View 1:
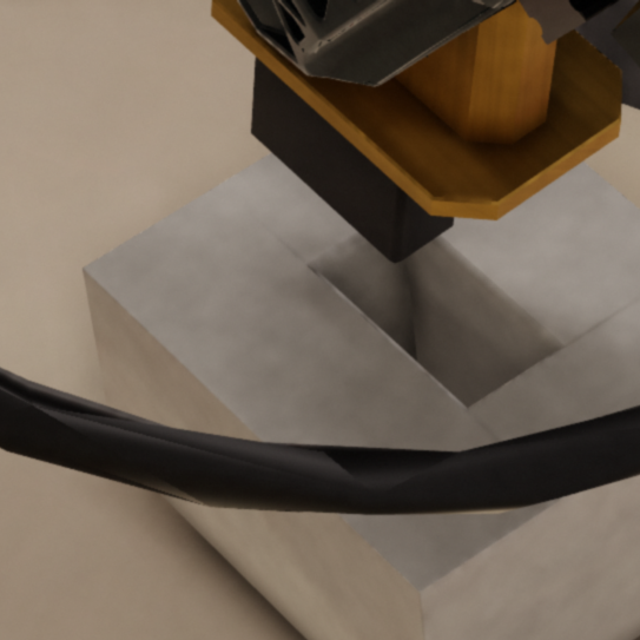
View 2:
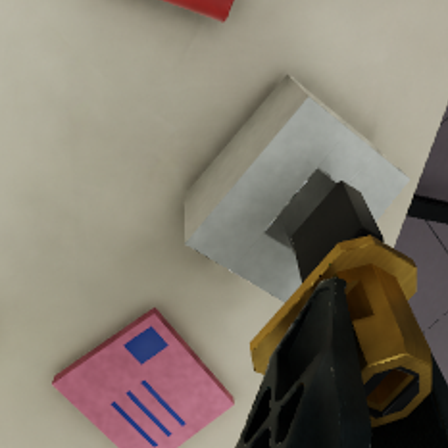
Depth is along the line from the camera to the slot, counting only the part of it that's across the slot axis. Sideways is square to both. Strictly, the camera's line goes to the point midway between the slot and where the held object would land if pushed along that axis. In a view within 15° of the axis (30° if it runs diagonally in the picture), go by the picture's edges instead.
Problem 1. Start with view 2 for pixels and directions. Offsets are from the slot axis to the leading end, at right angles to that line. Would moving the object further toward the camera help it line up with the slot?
No
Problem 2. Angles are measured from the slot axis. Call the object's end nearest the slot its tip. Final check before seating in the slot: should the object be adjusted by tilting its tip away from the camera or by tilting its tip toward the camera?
It should be adjusted by tilting its tip 6° away from the camera.
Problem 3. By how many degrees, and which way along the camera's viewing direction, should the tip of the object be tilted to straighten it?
6° away from the camera
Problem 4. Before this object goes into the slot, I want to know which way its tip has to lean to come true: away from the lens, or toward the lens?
Away from the lens
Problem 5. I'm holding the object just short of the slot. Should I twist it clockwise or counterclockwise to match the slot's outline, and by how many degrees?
Clockwise, 4 degrees.
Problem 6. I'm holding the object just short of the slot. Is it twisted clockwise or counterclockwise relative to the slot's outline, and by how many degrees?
Counterclockwise, 4 degrees.
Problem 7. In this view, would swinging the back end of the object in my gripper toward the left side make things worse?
Yes
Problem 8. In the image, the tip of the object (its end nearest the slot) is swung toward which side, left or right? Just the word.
right
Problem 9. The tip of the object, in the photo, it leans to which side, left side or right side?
right
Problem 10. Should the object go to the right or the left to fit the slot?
It should go to the left.
